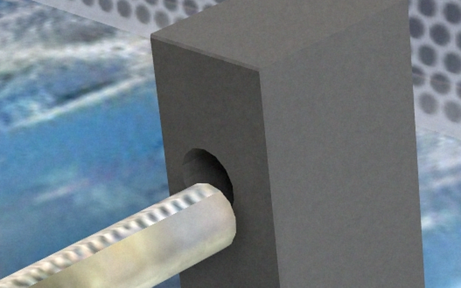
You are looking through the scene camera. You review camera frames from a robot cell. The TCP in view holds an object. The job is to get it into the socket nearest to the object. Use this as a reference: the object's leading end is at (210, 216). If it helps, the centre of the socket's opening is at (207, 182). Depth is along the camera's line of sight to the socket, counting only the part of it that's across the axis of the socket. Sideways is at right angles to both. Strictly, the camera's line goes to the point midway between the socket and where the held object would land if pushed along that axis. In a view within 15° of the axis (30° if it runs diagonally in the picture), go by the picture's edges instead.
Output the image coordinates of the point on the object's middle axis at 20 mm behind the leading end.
(159, 242)

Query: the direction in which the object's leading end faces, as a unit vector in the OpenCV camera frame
[0.66, -0.27, 0.70]

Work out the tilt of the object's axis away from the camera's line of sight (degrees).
46.0

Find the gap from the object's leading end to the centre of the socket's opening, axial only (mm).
2

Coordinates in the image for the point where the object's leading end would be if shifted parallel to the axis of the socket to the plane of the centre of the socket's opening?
(216, 212)

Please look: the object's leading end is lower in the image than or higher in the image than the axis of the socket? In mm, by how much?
8 mm lower

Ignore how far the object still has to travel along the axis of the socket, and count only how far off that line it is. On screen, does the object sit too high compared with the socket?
No

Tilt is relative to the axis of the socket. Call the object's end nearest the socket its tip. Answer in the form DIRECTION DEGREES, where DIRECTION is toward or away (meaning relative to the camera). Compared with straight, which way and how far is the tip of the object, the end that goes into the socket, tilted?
away 8.7

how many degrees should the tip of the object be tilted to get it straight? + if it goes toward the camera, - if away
+8.7°
